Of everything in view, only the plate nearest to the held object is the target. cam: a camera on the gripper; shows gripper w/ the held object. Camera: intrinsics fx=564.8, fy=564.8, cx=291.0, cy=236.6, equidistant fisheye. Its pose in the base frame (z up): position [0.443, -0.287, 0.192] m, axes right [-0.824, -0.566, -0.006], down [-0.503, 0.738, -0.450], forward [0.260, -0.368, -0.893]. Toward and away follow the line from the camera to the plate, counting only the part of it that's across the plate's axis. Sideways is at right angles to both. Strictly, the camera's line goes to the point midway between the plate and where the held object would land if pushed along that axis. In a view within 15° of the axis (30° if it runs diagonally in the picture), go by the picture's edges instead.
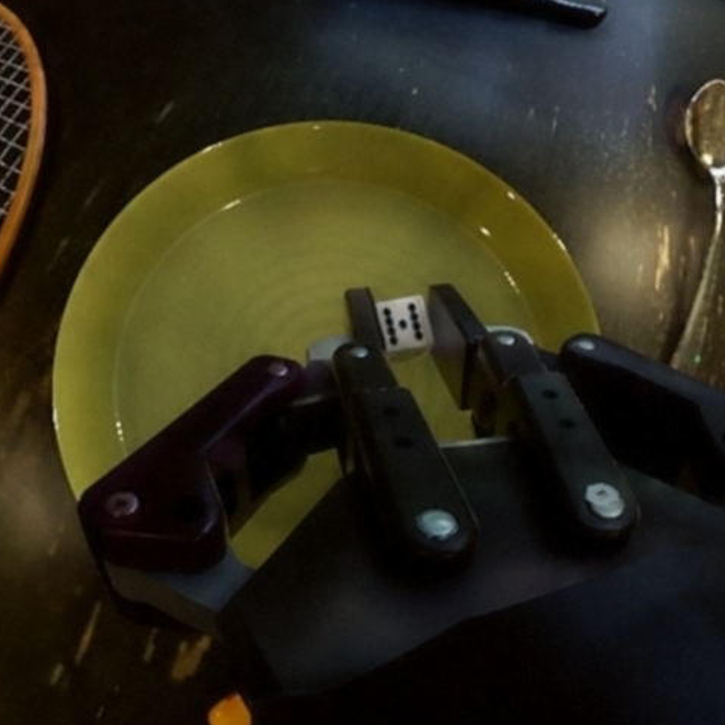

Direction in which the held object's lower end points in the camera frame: [0.02, 0.46, 0.89]
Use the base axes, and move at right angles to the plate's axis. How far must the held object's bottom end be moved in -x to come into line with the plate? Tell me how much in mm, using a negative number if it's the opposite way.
-11.0
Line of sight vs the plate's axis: 14.6°
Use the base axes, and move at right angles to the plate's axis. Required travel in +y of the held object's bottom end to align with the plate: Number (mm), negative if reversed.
15.3
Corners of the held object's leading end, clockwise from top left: (364,321), (413,312), (425,359), (375,369)
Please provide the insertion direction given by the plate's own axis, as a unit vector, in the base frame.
[0.00, 0.00, -1.00]
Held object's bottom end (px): (394,340)
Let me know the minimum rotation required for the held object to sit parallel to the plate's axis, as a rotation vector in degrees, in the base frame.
[0, -1, 0]
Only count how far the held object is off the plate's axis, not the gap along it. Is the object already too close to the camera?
No
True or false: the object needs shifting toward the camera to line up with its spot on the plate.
True
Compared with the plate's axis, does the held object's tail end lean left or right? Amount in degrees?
Left, 0.8°
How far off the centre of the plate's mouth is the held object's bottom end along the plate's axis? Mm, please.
Hard to tell when looking along the axis: about 0 to 14 mm. A side view would help.
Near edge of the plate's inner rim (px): (207,618)
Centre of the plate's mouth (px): (338,363)
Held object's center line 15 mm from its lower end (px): (402,325)
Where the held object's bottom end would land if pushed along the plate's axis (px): (393,342)
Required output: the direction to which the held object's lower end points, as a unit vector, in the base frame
[-0.02, 0.00, -1.00]
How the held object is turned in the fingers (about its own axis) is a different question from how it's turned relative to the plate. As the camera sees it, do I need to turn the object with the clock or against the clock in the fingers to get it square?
with
